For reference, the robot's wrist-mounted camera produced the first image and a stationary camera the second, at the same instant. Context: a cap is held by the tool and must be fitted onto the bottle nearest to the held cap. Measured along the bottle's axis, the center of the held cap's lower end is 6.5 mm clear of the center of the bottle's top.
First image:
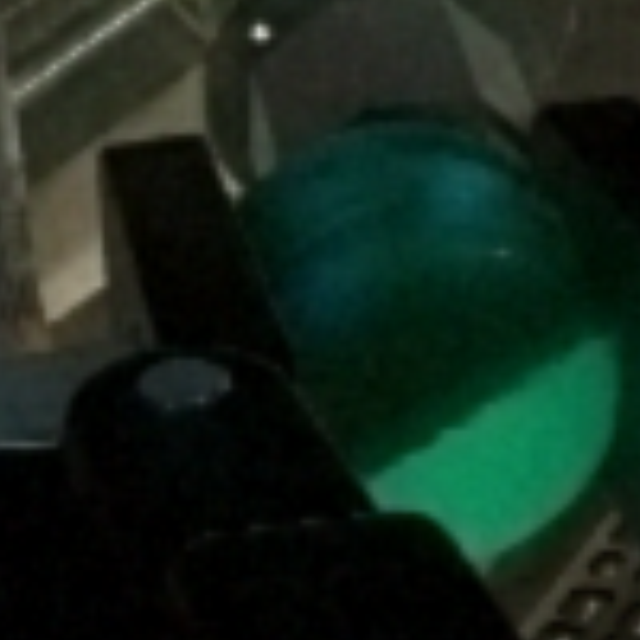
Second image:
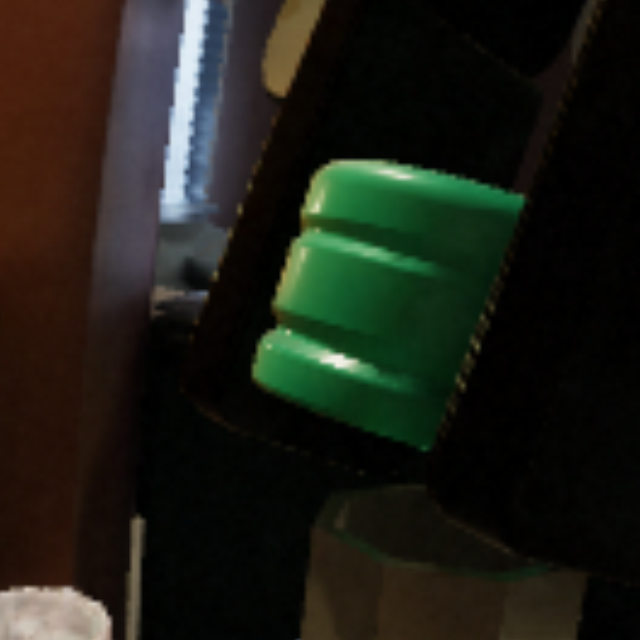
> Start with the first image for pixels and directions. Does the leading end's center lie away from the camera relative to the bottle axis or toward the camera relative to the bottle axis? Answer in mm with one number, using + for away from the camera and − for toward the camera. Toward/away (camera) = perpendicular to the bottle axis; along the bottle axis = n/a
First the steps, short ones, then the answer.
The first image: leading end at [384, 290], bottle at [416, 211]
The second image: leading end at [420, 429], bottle at [454, 527]
Let g be the gap along the axis, d the offset away from the first image's camera, and s the offset to the right in the first image
s ≈ -3.8 mm
In the first image it looks 4.5 mm out along the axis: 0.66 g + 0.75 d + 0.01 s = 4.5
In the second image it looks 6.7 mm out along the axis: 0.95 g - 0.27 d - 0.15 s = 6.7
Solving: g = 6.5 mm, d = 0.3 mm
Answer: 0.3

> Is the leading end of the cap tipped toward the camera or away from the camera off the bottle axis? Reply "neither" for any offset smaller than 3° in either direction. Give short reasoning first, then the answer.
Leading end at [384, 290]
10 mm back along its center line: [415, 362]
If it were straight, that would be at [413, 390]
The difference has a component of 22.8 px toward the camera
At about 10.76 px/mm, that's 22.8 / 10.76 = 2.1 mm
Its tail end leans asin(2.1 / 10) = 12° that way, so its leading end points away from the camera
Answer: away

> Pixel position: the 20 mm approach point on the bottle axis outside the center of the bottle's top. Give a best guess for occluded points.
[479, 407]

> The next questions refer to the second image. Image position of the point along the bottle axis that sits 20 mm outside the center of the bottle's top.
[491, 253]

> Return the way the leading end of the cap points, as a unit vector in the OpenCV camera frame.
[-0.29, 0.96, -0.04]

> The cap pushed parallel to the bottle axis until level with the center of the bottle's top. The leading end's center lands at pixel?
[409, 514]

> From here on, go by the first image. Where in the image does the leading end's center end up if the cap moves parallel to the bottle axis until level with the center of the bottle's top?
[366, 230]

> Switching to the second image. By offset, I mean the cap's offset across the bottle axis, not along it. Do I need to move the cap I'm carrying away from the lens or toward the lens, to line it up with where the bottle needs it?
I need to move it toward the lens.

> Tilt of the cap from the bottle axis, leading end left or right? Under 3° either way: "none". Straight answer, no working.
left
